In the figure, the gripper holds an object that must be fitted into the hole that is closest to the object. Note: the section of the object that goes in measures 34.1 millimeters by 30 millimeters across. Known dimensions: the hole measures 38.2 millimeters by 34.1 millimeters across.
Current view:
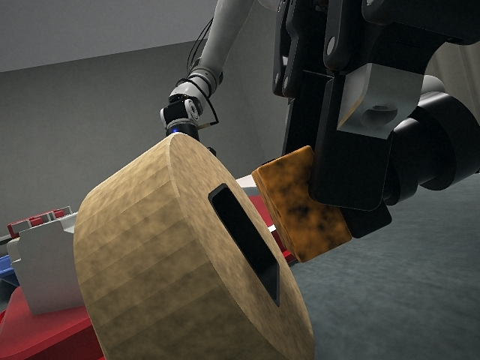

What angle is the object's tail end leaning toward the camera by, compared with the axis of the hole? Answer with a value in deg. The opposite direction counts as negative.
-15
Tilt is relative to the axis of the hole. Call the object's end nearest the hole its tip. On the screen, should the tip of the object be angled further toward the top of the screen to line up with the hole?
No
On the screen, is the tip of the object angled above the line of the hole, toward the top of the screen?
Yes
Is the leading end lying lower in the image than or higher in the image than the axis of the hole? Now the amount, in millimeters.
2 mm higher
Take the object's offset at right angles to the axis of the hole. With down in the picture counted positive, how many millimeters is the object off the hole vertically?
-2 mm
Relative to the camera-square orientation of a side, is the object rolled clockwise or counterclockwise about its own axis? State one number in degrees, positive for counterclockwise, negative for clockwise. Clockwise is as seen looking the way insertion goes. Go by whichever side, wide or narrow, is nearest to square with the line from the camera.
7
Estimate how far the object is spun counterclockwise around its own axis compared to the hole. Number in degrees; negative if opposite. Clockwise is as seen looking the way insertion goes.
-3
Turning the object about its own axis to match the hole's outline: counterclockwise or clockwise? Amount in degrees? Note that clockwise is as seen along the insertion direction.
3° counterclockwise
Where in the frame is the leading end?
(272,213)
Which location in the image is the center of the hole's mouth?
(248,235)
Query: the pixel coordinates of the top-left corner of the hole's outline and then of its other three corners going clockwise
(209,200), (226,185), (277,261), (276,302)
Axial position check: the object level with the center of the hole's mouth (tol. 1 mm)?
no
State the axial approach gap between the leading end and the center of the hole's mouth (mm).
12
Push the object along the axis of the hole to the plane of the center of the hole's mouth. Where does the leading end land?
(244,230)
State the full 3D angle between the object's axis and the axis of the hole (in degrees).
16
